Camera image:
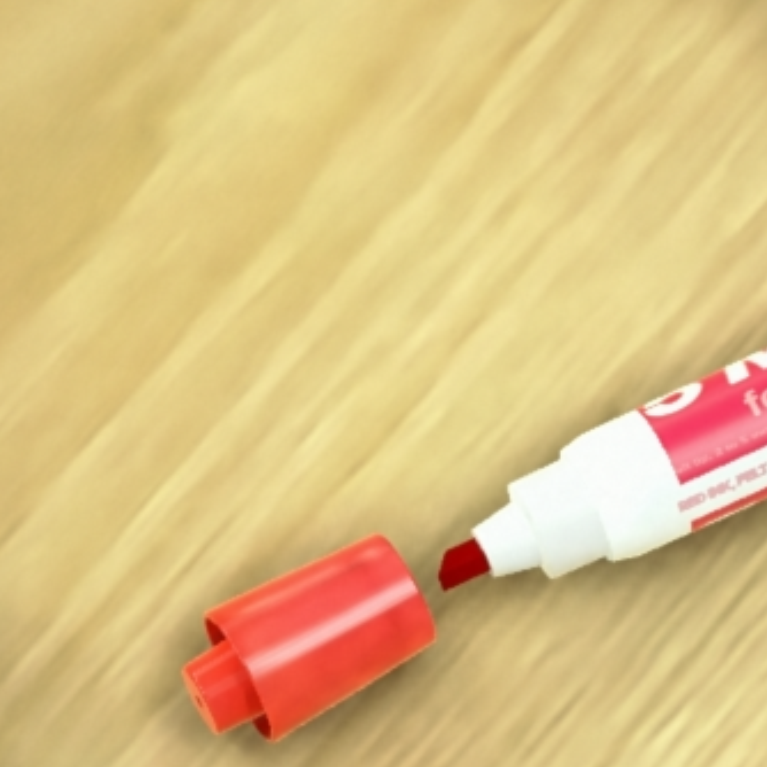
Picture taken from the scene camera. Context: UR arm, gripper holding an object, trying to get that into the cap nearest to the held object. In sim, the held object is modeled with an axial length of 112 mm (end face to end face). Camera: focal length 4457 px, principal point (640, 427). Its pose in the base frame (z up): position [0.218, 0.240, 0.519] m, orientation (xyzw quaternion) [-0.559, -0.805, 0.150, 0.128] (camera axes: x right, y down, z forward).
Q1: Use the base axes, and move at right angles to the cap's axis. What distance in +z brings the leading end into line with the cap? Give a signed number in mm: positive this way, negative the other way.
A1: -2
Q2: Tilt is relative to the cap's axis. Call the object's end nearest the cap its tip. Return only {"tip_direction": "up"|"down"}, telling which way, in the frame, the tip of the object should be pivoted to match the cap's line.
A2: {"tip_direction": "down"}
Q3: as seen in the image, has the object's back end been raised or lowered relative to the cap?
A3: it's been lowered.
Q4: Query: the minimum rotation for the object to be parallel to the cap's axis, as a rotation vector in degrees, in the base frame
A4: [-1, -1, 5]
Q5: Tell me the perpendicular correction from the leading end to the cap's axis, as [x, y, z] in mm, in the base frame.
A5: [-1.1, -1.4, -2.3]
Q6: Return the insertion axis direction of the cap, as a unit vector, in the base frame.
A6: [0.78, -0.63, 0.00]
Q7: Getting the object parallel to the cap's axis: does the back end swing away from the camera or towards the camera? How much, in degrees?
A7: Away, 3°
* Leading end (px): (437, 579)
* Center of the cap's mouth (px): (406, 587)
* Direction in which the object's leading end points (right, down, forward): [-0.90, 0.41, -0.17]
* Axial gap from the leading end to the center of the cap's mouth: 3 mm
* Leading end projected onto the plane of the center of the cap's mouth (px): (413, 592)
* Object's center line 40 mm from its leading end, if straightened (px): (717, 425)
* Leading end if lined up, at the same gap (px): (430, 574)
